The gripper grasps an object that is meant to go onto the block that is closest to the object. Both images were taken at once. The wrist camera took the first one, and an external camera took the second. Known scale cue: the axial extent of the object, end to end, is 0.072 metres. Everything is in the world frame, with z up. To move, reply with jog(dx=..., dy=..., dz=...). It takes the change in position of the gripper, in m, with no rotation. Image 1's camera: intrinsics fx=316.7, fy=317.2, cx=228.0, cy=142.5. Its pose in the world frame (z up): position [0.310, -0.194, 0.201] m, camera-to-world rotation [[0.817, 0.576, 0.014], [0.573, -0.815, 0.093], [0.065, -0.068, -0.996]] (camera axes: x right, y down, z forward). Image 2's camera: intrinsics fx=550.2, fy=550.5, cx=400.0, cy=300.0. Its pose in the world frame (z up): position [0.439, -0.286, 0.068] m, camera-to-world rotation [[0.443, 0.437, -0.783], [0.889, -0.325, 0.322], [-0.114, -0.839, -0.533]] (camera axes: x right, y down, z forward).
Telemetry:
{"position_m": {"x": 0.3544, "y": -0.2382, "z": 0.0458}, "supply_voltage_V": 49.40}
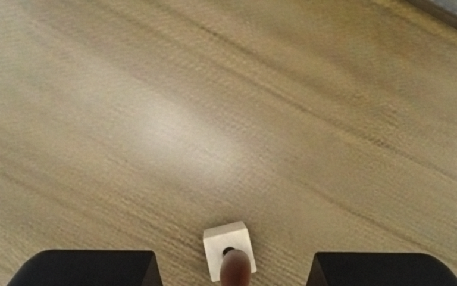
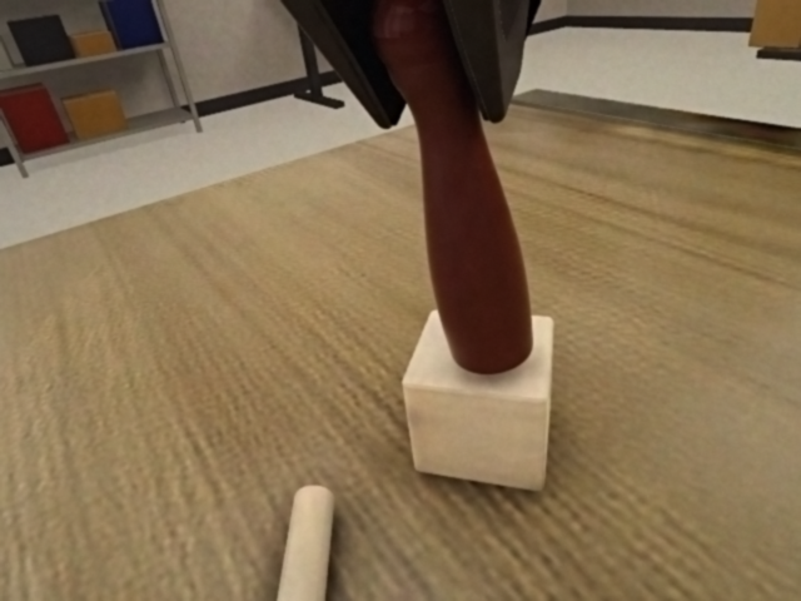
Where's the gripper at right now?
{"x": 0.3544, "y": -0.2382, "z": 0.0458}
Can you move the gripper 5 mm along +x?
jog(dx=0.0050, dy=0.0000, dz=0.0000)
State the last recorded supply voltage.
49.40 V
